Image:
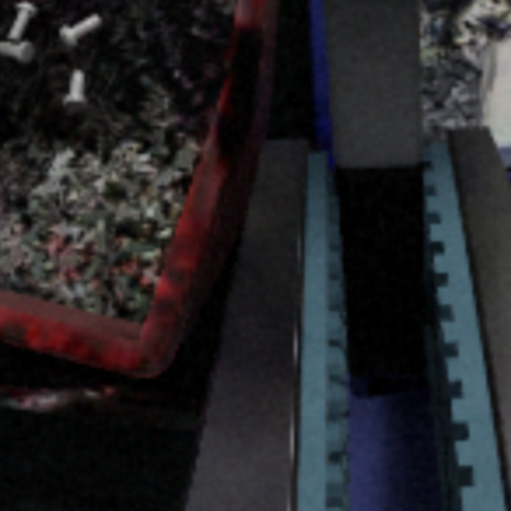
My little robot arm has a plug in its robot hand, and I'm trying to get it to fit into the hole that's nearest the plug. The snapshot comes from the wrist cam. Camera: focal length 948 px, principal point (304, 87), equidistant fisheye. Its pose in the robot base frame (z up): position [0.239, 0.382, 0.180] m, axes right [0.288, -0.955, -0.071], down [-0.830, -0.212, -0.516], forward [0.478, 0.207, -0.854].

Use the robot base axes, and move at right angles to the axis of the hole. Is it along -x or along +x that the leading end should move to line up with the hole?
+x

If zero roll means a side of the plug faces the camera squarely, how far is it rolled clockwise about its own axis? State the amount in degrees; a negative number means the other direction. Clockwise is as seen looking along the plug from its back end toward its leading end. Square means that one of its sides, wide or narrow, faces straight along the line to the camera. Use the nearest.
1

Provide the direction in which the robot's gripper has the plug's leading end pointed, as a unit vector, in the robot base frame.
[-0.54, -0.18, -0.82]

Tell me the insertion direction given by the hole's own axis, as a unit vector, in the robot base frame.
[-0.27, -0.27, -0.92]

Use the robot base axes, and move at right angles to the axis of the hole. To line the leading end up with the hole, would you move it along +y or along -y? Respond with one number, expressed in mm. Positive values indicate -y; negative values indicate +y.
0

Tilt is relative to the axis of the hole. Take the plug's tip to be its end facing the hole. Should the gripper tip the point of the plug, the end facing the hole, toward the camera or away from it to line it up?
Away from it

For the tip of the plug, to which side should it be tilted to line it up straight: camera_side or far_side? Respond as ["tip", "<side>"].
["tip", "far_side"]

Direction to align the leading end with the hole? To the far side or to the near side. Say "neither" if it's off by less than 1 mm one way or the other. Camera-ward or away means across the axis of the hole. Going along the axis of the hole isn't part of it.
far side

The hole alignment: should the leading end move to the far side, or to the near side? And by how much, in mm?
far side, 2 mm

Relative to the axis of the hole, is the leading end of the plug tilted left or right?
left

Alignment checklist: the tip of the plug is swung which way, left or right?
left

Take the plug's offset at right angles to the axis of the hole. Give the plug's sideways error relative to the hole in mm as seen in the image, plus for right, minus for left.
-1 mm

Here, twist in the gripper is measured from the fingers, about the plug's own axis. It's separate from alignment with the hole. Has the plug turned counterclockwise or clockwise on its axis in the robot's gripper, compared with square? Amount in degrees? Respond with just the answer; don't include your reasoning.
clockwise, 2 degrees

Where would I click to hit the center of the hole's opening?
(393, 355)

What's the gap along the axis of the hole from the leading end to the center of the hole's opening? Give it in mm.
4 mm

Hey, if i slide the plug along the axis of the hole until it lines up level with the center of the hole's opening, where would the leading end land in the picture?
(392, 370)
